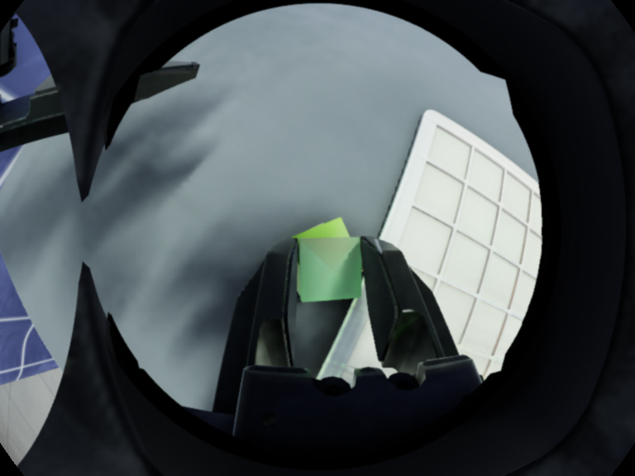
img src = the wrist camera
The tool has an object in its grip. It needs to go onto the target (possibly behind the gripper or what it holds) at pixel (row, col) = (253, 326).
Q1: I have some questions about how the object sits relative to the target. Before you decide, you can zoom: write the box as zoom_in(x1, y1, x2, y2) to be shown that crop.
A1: zoom_in(220, 140, 410, 330)
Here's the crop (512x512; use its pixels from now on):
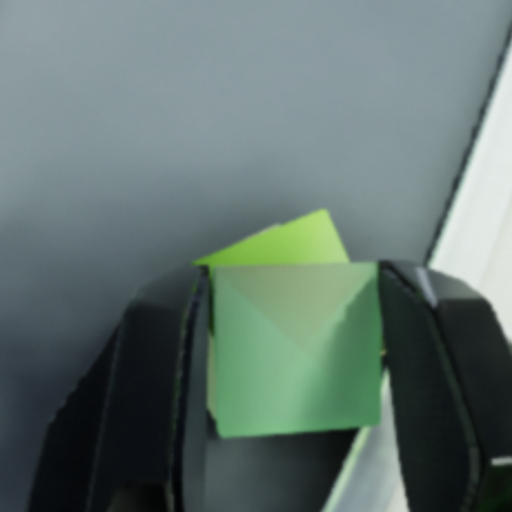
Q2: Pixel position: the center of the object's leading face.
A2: (296, 347)
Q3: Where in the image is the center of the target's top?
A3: (286, 307)
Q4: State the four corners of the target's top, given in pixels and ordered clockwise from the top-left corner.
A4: (181, 265), (326, 206), (389, 349), (244, 413)
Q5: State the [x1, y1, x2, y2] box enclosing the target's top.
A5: [181, 206, 389, 413]
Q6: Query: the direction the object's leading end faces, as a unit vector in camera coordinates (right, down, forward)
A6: [-0.20, 0.00, 0.98]
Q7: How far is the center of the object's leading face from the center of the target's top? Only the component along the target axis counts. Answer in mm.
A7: Hard to tell from nearly end-on: probably 0 to 8 mm. A side view would settle it.
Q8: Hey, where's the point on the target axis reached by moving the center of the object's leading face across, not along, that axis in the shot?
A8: (290, 304)
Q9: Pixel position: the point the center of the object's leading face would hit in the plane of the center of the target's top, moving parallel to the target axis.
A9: (292, 348)
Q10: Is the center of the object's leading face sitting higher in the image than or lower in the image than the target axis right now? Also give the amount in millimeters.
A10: Lower, 6.8 mm
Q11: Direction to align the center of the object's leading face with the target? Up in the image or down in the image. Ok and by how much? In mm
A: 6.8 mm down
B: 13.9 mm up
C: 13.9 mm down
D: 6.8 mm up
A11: D
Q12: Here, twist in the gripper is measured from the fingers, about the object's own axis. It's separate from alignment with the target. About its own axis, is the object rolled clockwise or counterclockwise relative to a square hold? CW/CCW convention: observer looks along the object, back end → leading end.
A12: Counterclockwise
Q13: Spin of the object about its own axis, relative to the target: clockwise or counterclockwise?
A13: Clockwise
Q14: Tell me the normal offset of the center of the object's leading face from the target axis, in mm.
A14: 6.9 mm
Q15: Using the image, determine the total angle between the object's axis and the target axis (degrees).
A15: 11 degrees
